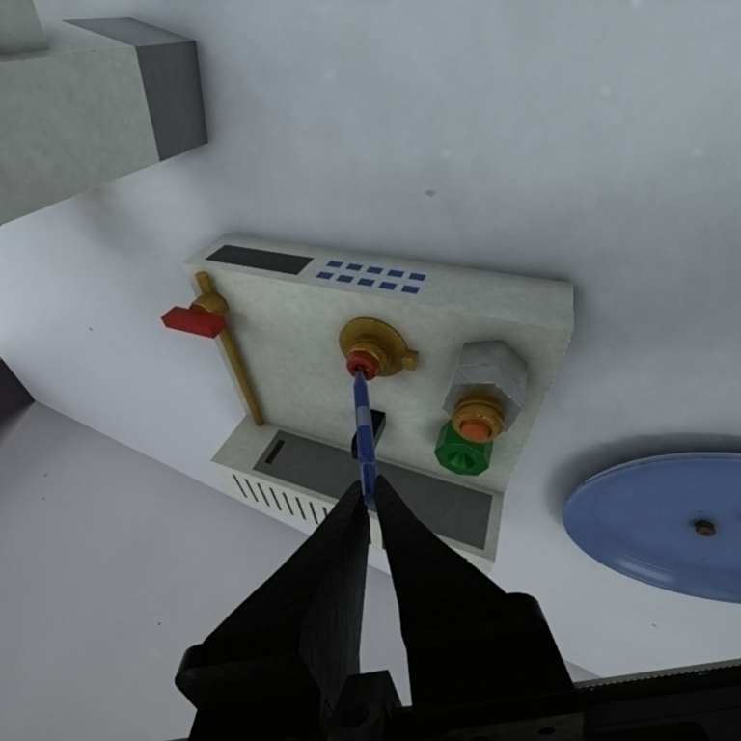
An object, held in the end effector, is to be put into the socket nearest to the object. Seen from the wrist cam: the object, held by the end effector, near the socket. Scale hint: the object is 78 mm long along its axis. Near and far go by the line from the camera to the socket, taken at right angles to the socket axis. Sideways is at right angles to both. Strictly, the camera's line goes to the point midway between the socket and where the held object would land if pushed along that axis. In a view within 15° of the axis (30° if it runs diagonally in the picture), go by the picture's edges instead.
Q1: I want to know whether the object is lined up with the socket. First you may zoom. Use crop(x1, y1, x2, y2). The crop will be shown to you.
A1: crop(310, 330, 410, 430)
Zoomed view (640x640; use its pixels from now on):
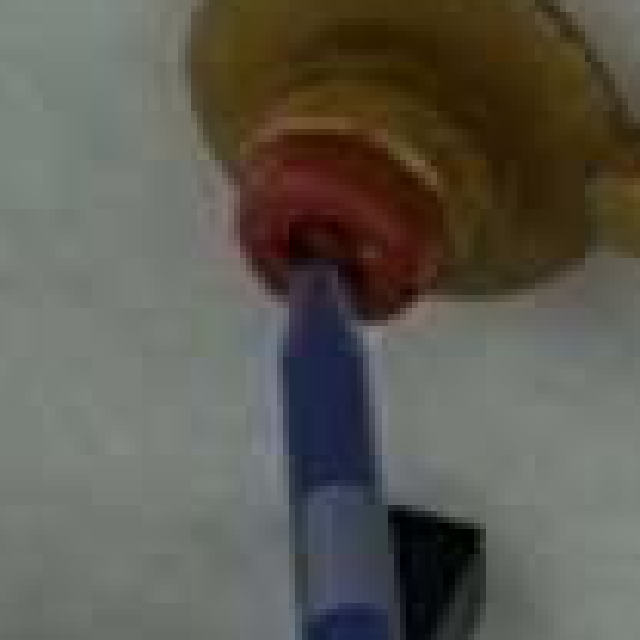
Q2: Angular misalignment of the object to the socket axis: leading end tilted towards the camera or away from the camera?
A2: Away
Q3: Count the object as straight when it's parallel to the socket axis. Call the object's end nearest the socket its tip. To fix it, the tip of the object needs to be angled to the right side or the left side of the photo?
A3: It needs to be angled to the right side.
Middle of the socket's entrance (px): (321, 260)
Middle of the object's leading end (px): (315, 273)
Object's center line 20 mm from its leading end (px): (330, 439)
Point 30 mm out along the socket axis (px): (181, 506)
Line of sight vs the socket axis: 49°
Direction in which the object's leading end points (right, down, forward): [-0.09, -0.67, 0.73]
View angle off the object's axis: 43°
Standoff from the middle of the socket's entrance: 2.0 mm
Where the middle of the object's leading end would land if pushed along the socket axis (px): (323, 258)
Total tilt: 26°
